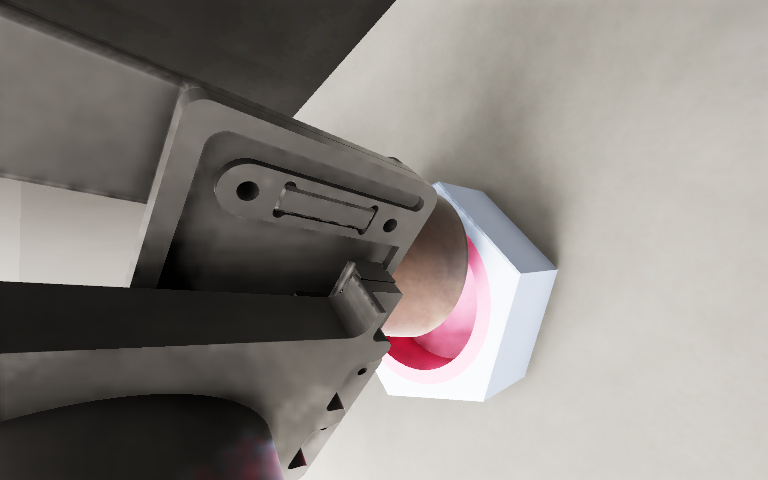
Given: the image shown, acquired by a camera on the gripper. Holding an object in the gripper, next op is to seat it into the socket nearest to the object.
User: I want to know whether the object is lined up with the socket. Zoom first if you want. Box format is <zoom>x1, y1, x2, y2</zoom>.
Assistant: <zoom>230, 120, 580, 470</zoom>
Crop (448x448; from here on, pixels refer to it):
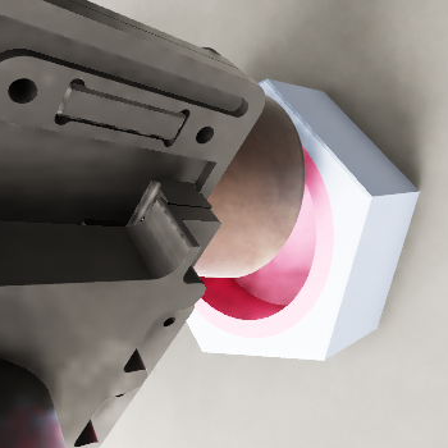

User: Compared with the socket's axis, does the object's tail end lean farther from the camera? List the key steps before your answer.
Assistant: Leading end at (229, 181)
10 mm back along its center line: (212, 178)
If it were straight, that would be at (214, 182)
The difference has a component of 1.3 px farther from the camera
At about 1.76 px/mm, that's 1.3 / 1.76 = 0.7 mm
Its tail end leans asin(0.7 / 10) = 4° that way, so its leading end points closer to the camera
Answer: yes

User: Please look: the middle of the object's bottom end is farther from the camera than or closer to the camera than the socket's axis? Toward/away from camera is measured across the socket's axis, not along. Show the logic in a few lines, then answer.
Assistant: Leading end at (229, 181), socket at (232, 223)
Gap along the axis ≈ 9.1 mm
Pushed straight in, it lands at (243, 180)
Its miss has a component of 14.7 px closer to the camera
Scale that way ≈ 1.7 px/mm
Offset = 14.7 / 1.7 = 8.6 mm
Answer: closer
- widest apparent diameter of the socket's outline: 192 px
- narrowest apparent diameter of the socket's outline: 145 px
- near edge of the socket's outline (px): (315, 219)
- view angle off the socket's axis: 41°
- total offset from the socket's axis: 20.4 mm
